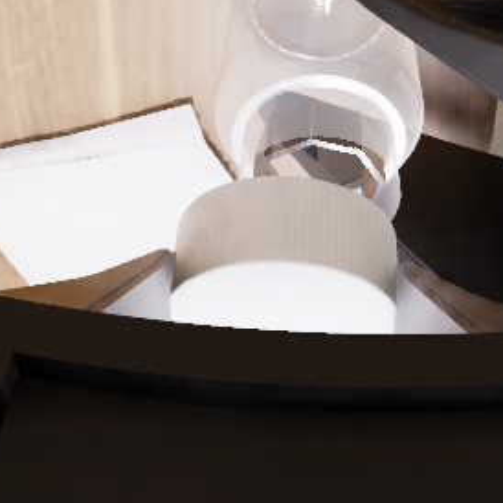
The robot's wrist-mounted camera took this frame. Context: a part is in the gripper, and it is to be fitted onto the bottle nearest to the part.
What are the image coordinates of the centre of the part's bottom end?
(286, 242)

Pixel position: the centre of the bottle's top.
(318, 188)

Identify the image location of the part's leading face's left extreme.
(177, 234)

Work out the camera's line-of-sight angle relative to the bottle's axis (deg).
41.5°

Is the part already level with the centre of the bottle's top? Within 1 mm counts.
no

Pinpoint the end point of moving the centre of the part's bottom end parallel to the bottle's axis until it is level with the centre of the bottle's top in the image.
(291, 153)

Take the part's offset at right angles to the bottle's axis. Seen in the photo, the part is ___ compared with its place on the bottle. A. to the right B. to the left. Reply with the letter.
B

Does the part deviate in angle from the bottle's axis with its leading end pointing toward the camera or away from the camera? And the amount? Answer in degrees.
toward, 8.4°

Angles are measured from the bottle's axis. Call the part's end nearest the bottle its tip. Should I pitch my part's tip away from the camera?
Yes.

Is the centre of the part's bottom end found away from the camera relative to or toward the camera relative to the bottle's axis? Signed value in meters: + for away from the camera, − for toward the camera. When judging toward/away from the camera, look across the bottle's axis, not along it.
-0.0091

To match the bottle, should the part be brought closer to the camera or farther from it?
Farther

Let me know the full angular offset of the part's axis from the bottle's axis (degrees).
8.4°
